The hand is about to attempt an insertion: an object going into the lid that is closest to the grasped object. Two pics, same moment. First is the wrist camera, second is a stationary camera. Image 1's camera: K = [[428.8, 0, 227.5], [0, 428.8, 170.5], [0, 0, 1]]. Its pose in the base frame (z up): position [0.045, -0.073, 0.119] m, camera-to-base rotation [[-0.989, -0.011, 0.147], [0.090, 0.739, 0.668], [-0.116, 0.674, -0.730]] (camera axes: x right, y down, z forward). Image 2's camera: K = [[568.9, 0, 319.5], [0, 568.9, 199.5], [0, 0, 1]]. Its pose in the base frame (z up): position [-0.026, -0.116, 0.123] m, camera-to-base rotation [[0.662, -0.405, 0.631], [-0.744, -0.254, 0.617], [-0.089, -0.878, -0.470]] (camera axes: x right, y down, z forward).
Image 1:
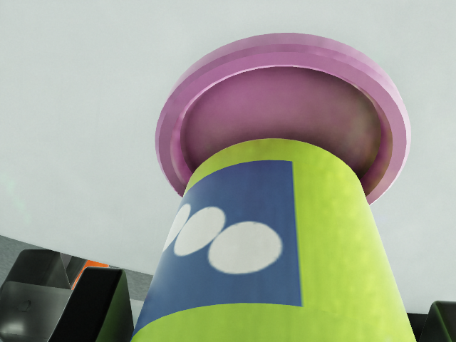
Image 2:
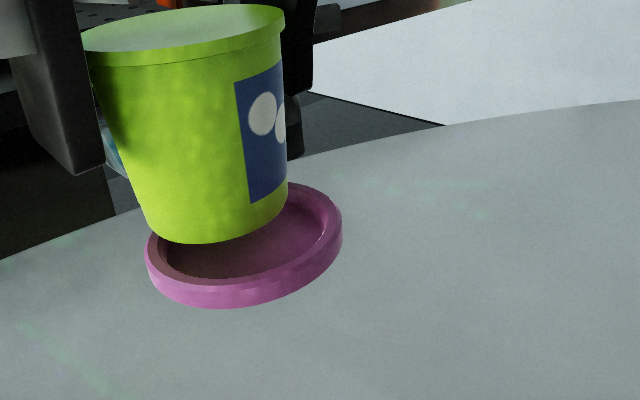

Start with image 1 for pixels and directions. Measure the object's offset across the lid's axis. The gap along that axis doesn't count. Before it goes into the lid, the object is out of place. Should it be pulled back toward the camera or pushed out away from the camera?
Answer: Pulled back

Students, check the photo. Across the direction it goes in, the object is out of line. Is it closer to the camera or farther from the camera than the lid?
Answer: Farther

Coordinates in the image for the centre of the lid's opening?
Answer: [276, 159]

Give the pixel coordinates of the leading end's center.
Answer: [271, 201]

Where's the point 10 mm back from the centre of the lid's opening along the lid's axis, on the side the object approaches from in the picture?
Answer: [275, 194]

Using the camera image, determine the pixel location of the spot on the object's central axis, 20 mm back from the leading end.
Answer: [266, 281]

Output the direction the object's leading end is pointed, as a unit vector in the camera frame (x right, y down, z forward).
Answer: [0.12, -0.67, 0.73]

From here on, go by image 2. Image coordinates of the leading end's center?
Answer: [219, 206]

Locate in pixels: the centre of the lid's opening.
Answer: [243, 225]

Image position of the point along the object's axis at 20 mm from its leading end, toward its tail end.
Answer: [205, 134]

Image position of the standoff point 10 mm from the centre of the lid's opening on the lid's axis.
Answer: [237, 189]

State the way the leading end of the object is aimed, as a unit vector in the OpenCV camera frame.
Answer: [0.09, 0.88, 0.47]

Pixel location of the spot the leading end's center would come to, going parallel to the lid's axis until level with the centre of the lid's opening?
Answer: [220, 212]

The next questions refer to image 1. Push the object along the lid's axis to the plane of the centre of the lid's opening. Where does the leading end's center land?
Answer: [272, 195]

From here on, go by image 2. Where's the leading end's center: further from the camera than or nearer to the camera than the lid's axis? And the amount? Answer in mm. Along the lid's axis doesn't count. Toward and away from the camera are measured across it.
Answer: 9.2 mm further

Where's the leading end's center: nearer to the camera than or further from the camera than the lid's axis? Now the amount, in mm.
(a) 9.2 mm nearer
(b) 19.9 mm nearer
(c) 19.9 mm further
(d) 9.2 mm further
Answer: d
